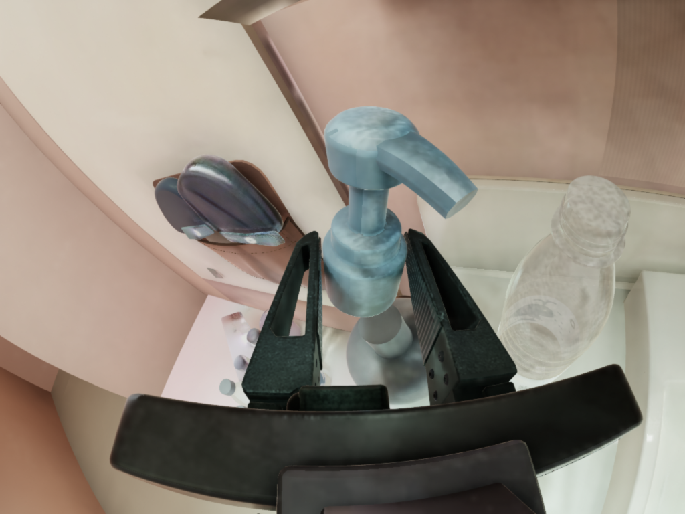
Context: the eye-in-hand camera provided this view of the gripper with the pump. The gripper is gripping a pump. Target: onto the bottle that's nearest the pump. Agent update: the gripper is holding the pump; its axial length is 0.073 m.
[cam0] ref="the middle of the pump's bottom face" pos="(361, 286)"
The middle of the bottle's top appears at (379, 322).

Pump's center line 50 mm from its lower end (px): (369, 188)
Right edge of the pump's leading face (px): (397, 286)
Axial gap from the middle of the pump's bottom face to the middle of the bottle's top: 38.6 mm
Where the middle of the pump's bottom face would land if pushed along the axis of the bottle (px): (386, 321)
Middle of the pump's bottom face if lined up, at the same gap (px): (353, 287)
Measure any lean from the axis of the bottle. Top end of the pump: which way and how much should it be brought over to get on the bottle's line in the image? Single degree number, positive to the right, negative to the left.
-22°
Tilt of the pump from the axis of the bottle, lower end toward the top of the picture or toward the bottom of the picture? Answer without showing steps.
Down
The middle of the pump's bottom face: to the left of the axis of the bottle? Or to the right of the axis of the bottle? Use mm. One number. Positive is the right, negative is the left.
3.5
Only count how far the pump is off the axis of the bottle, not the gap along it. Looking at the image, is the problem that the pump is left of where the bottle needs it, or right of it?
It's right of it.
